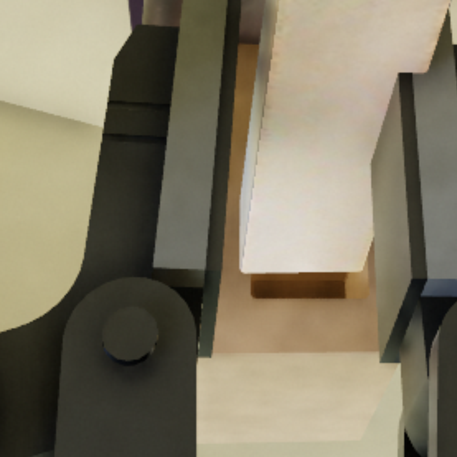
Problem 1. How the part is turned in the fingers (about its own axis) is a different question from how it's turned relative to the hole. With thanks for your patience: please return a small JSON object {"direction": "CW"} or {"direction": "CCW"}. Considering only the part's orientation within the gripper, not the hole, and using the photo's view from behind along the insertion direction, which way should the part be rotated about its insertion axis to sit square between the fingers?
{"direction": "CW"}
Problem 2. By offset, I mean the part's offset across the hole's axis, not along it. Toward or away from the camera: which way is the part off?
Toward the camera
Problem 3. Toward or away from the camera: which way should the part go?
Away from the camera
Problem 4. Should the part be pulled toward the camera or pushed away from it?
pushed
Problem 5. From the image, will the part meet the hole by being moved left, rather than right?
No
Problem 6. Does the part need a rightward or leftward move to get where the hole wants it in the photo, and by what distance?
Rightward, 2.4 mm
